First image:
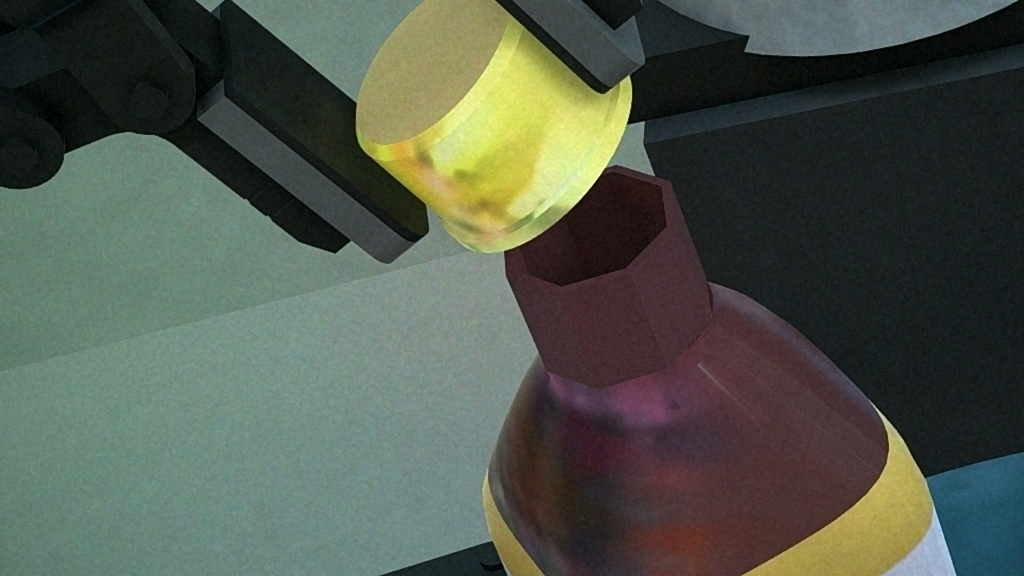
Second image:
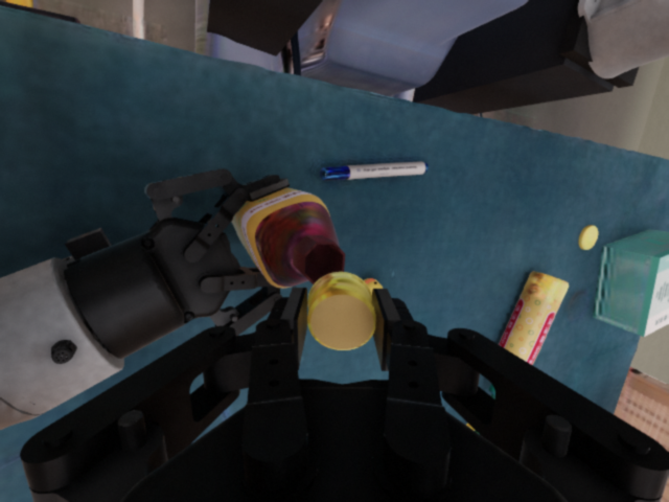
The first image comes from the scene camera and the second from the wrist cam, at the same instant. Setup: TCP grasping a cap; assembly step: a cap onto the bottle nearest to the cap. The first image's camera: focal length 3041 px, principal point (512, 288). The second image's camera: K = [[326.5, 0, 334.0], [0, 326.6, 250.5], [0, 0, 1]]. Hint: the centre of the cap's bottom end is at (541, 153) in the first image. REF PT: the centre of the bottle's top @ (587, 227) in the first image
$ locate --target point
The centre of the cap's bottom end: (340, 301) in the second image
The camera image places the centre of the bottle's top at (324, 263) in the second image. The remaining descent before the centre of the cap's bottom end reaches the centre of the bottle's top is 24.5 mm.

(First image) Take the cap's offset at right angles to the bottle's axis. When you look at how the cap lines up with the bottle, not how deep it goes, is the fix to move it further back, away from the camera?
Yes
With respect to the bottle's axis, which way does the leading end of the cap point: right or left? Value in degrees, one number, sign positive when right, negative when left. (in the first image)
+23
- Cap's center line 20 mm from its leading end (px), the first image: (444, 70)
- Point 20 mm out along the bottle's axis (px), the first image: (546, 122)
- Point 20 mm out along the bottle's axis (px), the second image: (338, 274)
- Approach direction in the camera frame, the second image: [-0.40, -0.24, 0.89]
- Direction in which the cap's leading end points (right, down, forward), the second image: [0.00, -0.28, 0.96]
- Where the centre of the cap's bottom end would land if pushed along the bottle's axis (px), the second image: (322, 285)
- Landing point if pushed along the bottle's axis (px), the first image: (593, 283)
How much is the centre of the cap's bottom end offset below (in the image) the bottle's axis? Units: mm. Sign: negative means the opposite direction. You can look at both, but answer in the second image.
+12.9
